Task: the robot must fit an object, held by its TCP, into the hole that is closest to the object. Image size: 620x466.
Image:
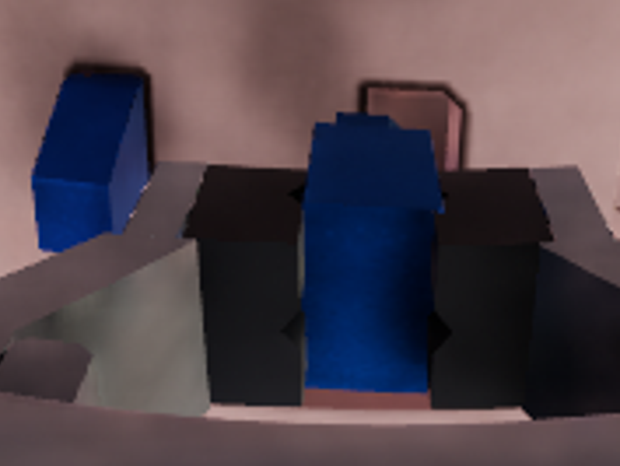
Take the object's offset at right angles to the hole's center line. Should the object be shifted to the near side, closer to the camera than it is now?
No
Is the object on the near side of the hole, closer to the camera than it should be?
Yes
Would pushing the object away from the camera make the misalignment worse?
No
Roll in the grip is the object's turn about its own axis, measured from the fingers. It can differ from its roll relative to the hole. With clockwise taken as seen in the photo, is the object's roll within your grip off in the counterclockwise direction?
No
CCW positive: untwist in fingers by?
+2.8°
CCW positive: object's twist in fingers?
-2.8°
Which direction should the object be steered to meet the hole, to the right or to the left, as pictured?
It should be steered to the right.
